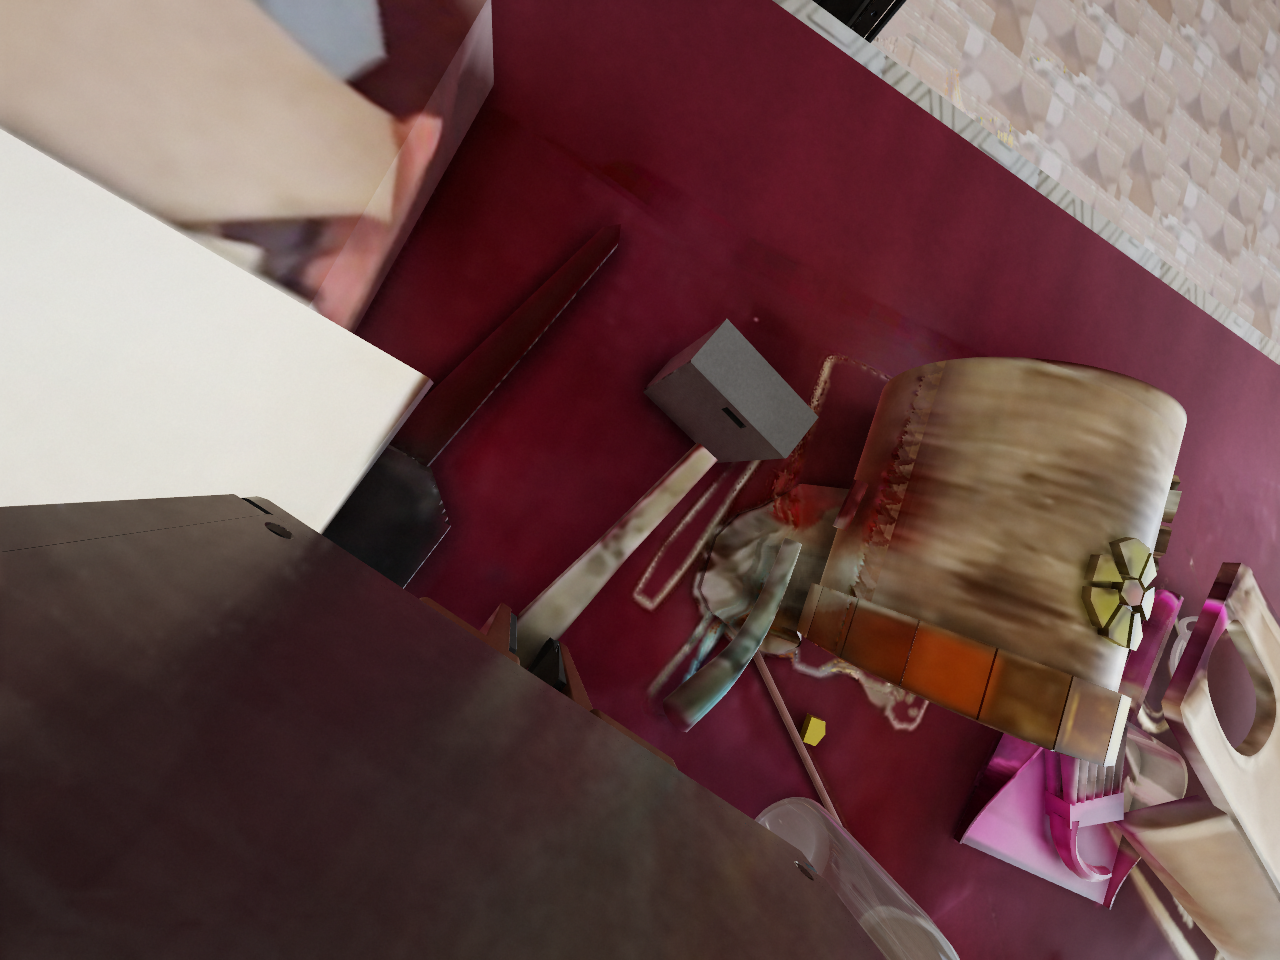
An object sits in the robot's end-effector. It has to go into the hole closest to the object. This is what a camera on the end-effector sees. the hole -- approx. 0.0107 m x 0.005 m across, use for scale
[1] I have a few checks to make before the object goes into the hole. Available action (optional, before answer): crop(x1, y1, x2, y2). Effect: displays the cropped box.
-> crop(650, 350, 830, 530)
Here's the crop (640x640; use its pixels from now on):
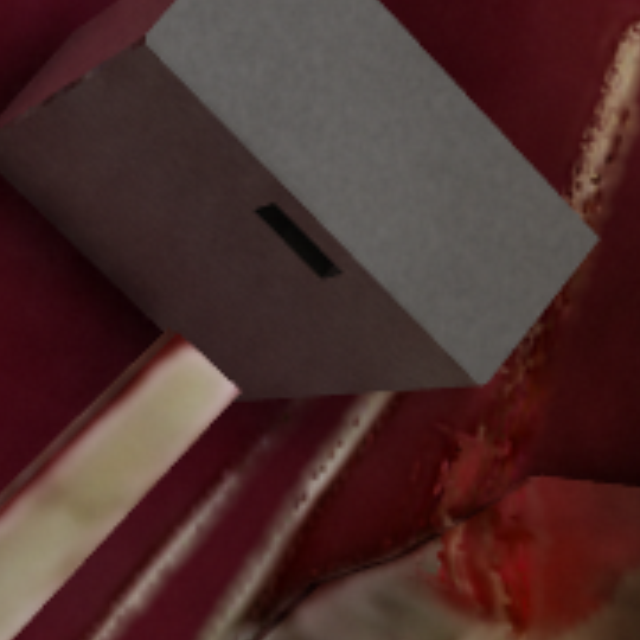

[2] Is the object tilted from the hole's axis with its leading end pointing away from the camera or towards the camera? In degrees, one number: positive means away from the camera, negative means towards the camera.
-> -15

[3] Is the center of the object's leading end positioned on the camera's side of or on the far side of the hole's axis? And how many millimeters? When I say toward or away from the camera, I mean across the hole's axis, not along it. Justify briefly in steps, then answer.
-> Leading end at [205, 358], hole at [298, 241]
Gap along the axis ≈ 18.7 mm
Pushed straight in, it lands at [318, 220]
Its miss has a component of 28.8 px towards the camera
Scale that way ≈ 4.05 px/mm
Offset = 28.8 / 4.05 = 7.1 mm
So: 7.1 mm to the camera's side
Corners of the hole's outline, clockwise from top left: [252, 209], [274, 202], [345, 274], [321, 279]
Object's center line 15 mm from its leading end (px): [100, 469]
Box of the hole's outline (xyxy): [252, 202, 345, 279]
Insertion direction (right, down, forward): [0.64, -0.75, 0.18]
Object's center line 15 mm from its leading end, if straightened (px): [110, 473]
